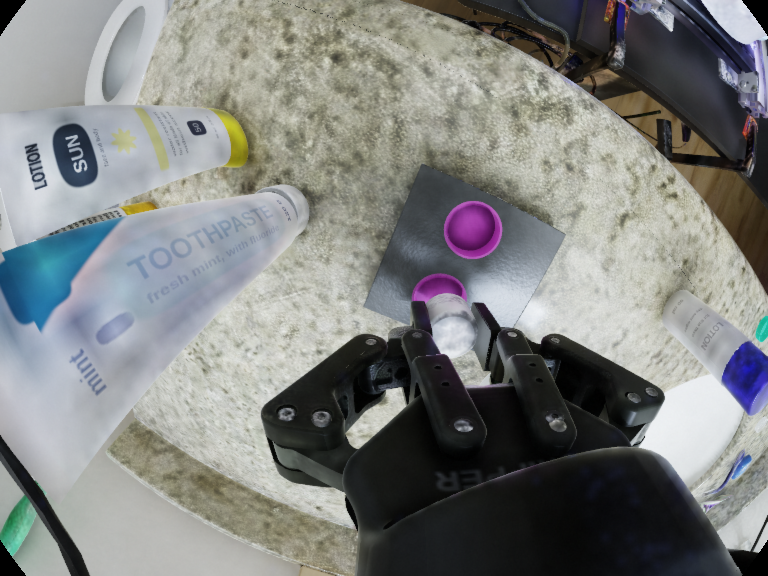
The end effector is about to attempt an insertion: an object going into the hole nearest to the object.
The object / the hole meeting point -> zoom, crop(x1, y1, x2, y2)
crop(390, 250, 500, 360)
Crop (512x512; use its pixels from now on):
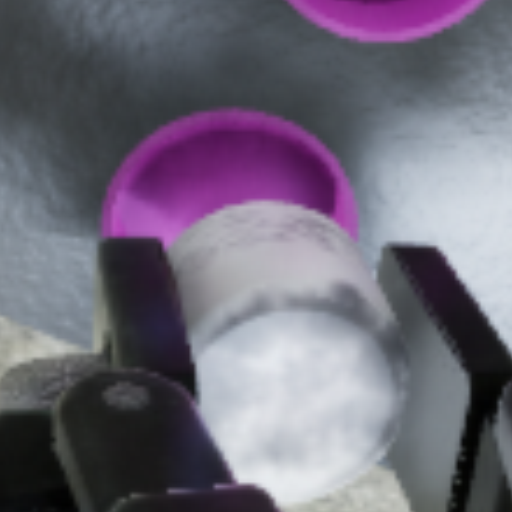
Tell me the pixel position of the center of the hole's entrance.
x=229, y=231
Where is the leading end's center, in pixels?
x=258, y=311
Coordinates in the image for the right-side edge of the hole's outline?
x=347, y=219
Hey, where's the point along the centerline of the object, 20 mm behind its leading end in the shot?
x=286, y=394
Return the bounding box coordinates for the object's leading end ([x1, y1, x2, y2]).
[141, 201, 373, 413]
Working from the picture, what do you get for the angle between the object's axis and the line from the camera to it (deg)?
29°
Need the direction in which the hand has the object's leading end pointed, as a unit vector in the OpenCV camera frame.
[0.02, -0.37, 0.93]
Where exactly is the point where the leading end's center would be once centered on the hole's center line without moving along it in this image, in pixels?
x=234, y=287
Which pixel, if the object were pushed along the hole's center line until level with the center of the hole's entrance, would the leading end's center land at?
x=252, y=253
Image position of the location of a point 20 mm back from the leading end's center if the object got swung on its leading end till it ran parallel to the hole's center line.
x=267, y=396
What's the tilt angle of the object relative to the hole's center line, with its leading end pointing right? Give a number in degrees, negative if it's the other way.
-6
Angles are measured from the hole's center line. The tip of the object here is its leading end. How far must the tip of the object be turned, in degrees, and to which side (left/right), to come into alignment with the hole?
6 degrees, right
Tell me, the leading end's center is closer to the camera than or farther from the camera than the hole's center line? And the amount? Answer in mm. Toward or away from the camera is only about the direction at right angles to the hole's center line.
Farther, 3 mm
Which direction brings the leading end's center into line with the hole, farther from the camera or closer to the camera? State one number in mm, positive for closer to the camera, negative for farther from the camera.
3
